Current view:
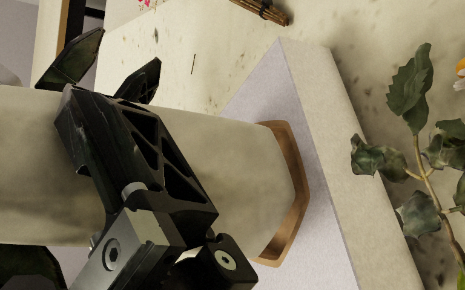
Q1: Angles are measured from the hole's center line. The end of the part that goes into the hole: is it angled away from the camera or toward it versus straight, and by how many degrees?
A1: Away from the camera, 22.3°
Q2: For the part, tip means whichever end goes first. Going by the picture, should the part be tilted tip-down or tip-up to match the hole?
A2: tip-up
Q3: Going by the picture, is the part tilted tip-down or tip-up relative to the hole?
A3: tip-down
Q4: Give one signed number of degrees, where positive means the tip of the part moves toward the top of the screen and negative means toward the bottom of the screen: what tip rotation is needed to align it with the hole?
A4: 2.1
